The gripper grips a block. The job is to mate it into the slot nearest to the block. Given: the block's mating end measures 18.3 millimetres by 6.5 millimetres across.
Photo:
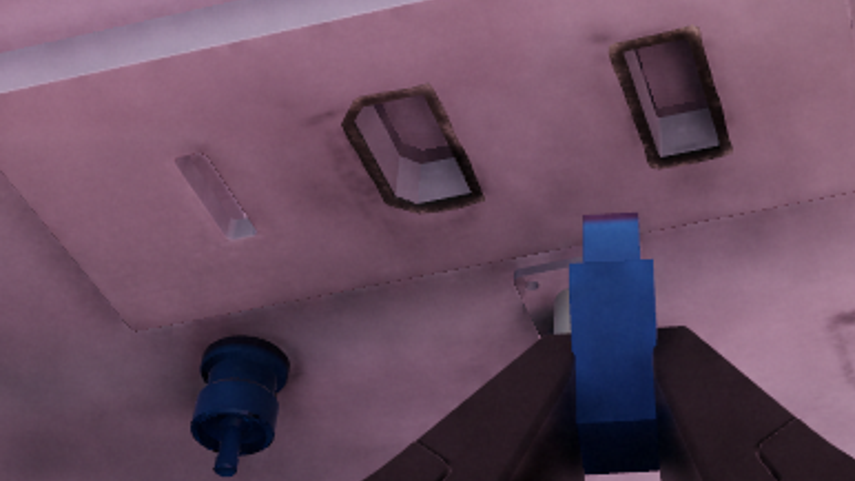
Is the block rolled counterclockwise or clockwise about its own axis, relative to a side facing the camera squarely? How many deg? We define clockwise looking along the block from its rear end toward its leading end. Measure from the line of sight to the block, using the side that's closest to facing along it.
2° counterclockwise
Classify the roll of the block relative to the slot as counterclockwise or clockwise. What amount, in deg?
12° clockwise
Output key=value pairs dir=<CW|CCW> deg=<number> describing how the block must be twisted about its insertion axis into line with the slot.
dir=CCW deg=12
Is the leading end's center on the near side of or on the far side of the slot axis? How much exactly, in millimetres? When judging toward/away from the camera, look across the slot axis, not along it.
1.4 mm to the far side
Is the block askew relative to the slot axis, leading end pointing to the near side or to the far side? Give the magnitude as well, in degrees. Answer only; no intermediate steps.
1° to the far side
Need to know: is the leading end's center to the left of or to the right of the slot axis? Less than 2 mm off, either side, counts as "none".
left
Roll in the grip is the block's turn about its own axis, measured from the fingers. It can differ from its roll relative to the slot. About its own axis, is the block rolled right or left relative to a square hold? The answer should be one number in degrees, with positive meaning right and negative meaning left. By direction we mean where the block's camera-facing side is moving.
0
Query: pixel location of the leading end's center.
[615, 266]
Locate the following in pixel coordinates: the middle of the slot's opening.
[673, 102]
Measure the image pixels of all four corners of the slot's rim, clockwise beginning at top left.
[621, 51], [688, 37], [721, 148], [659, 161]
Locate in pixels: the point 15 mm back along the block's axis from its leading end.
[617, 364]
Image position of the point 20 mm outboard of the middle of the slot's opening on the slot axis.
[681, 211]
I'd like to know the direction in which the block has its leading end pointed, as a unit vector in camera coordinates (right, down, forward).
[-0.04, -0.70, 0.72]
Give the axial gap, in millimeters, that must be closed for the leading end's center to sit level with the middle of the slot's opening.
27.1 mm
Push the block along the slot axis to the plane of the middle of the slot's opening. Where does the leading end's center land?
[610, 112]
